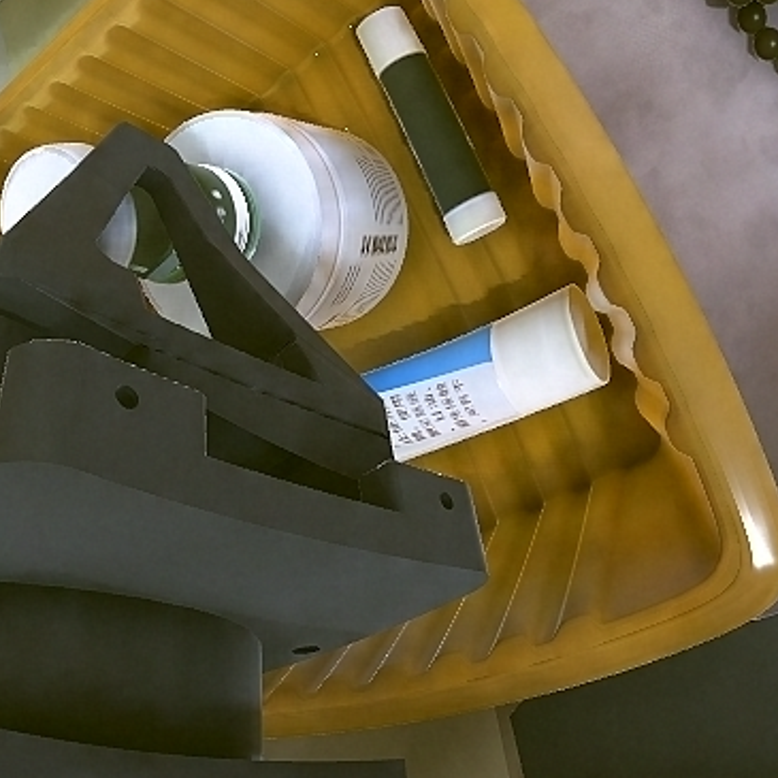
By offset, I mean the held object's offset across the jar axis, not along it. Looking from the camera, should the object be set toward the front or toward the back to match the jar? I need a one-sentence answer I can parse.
It should be set toward the back.
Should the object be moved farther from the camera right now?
Yes
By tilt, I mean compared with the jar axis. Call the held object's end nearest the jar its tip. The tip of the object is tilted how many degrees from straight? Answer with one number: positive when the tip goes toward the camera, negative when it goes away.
-3°
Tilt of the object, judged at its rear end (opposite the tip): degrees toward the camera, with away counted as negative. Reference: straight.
3°
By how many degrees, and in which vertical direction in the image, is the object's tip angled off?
8° up
